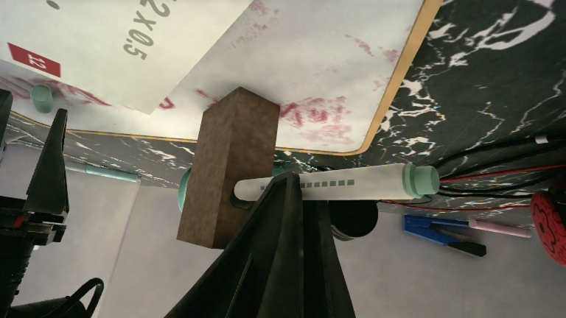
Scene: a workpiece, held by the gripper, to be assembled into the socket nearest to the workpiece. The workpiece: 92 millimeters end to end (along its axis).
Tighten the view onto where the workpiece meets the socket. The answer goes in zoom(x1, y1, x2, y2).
zoom(190, 150, 290, 250)
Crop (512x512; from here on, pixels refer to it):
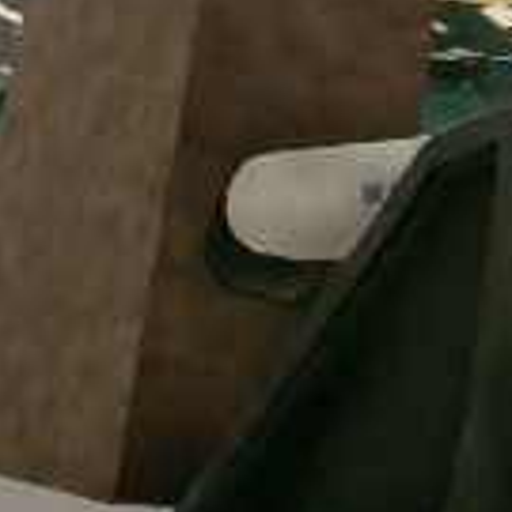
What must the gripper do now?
Tilt the workpiece's rear end 4.0° nearer to the camera, pivoting on its leading end. Shift the workpiece 3.8 mm toward the bottom of the picture and 2.5 mm further from the camera. Then guide it straight in.
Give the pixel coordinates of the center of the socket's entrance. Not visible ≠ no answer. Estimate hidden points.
[269, 244]
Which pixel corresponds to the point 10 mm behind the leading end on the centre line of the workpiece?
[334, 204]
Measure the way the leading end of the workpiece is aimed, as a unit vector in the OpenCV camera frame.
[-0.69, 0.12, 0.71]
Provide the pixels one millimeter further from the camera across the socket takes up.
8.1
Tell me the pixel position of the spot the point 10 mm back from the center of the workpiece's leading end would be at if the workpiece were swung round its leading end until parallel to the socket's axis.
[328, 201]
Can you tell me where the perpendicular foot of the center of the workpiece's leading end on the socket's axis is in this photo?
[298, 242]
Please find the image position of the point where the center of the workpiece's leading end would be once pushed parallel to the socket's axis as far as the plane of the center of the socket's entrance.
[246, 210]
